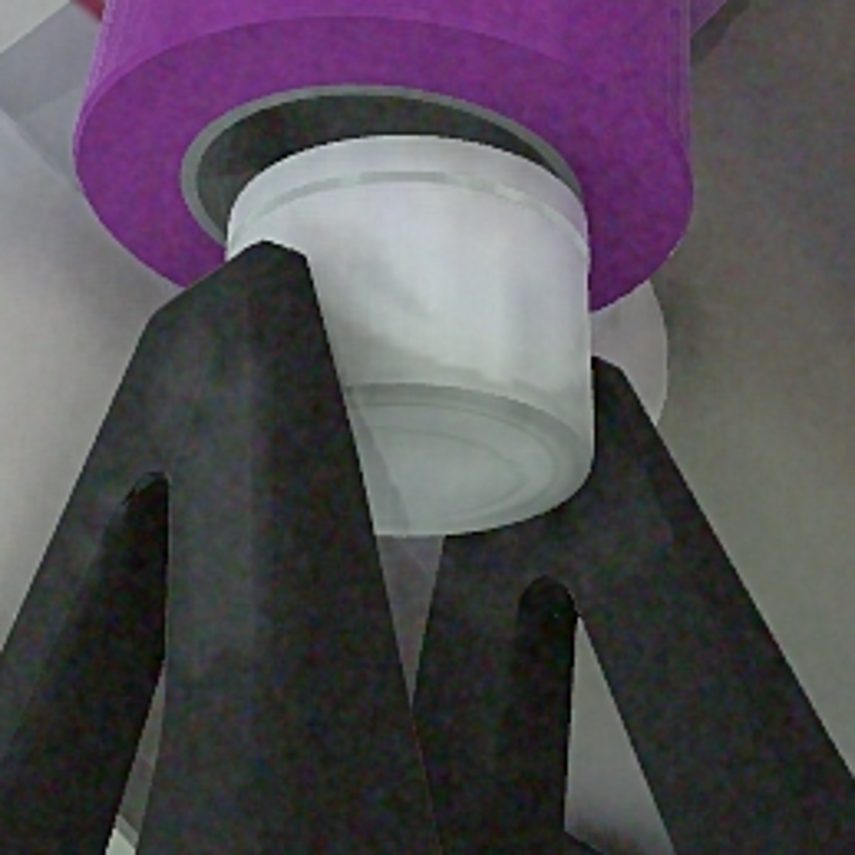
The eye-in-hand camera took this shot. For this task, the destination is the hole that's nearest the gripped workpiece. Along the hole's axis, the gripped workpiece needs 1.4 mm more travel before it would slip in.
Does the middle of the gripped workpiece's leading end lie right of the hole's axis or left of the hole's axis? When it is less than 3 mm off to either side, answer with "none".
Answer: none
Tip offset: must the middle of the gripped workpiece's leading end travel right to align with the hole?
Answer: No
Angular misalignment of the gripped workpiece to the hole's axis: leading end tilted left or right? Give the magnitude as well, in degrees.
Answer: 3° left
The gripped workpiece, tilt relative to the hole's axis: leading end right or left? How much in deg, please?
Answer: 3° left
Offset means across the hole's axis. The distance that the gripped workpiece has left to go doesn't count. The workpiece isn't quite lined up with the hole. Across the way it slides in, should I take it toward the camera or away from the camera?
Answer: toward
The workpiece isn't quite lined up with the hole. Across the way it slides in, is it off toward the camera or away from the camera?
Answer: away
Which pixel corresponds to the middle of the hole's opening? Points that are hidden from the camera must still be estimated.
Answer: [381, 201]
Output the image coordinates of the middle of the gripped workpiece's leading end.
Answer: [408, 234]
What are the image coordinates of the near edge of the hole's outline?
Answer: [390, 95]
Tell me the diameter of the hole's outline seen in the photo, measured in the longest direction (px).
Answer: 373
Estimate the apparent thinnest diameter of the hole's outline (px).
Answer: 195
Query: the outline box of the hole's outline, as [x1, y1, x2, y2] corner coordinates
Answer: [196, 94, 567, 292]
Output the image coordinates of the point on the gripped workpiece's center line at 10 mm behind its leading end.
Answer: [405, 359]
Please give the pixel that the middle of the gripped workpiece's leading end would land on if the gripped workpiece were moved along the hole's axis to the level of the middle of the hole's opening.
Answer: [410, 218]
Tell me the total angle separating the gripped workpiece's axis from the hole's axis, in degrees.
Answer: 3
